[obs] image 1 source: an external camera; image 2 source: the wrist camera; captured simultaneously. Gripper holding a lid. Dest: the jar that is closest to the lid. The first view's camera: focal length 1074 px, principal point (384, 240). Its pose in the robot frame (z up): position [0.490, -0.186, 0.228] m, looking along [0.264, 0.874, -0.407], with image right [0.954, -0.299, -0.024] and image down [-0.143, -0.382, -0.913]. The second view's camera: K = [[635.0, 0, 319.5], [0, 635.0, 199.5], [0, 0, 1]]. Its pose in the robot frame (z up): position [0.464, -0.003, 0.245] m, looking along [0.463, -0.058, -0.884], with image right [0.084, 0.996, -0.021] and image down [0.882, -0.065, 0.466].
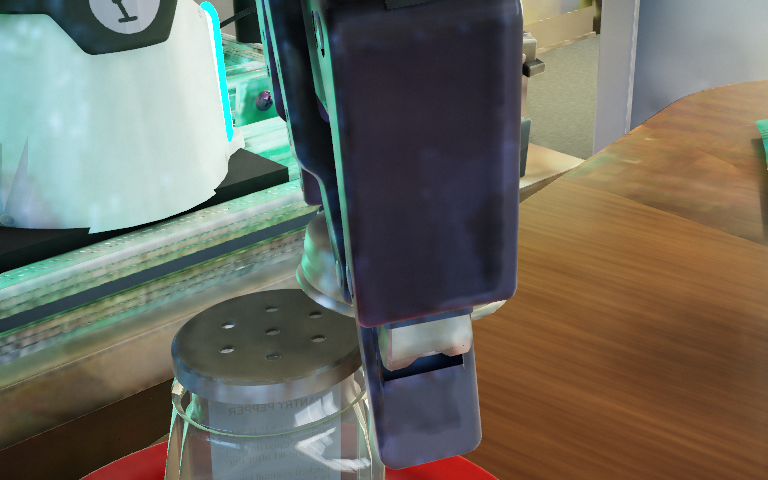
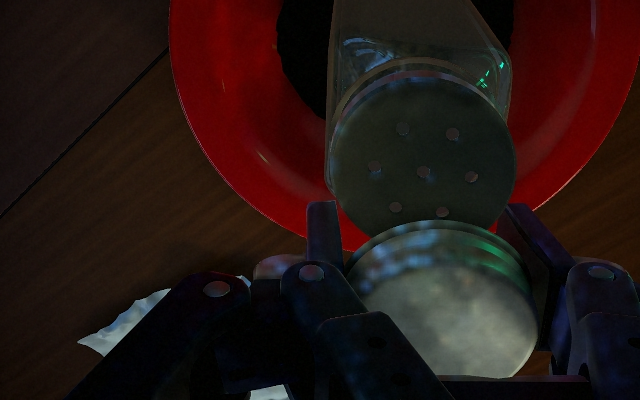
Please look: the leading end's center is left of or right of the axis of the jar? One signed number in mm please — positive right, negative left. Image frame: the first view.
28.3
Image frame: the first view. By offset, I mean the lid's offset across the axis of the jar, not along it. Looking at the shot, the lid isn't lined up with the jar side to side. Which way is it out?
Right
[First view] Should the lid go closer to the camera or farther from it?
Closer
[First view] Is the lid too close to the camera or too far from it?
Too far
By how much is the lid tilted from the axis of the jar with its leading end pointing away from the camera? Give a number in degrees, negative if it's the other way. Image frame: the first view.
-3
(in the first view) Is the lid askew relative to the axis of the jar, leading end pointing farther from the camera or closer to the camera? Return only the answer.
closer
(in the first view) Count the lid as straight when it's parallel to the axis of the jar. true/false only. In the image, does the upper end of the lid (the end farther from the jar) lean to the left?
false
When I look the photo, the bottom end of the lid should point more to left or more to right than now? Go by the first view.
right
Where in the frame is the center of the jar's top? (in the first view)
(273, 330)
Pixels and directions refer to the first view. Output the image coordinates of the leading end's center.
(403, 282)
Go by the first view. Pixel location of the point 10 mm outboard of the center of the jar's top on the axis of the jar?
(269, 288)
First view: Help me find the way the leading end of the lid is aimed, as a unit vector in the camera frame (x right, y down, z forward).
[-0.11, 0.93, 0.35]
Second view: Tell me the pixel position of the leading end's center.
(433, 298)
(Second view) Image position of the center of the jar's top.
(422, 173)
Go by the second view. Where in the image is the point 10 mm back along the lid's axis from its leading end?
(440, 331)
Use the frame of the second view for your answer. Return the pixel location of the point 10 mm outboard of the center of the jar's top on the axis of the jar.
(428, 194)
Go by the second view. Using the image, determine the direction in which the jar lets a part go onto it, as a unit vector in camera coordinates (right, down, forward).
[0.02, -0.47, 0.88]
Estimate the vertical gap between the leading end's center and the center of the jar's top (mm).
5.7
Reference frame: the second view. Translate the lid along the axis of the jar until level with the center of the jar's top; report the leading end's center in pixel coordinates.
(430, 284)
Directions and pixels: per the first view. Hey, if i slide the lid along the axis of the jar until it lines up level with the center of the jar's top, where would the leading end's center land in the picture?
(403, 305)
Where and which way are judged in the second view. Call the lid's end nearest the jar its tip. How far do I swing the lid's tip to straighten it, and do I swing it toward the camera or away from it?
9°, away from the camera
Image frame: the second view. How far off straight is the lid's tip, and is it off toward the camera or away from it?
9°, toward the camera
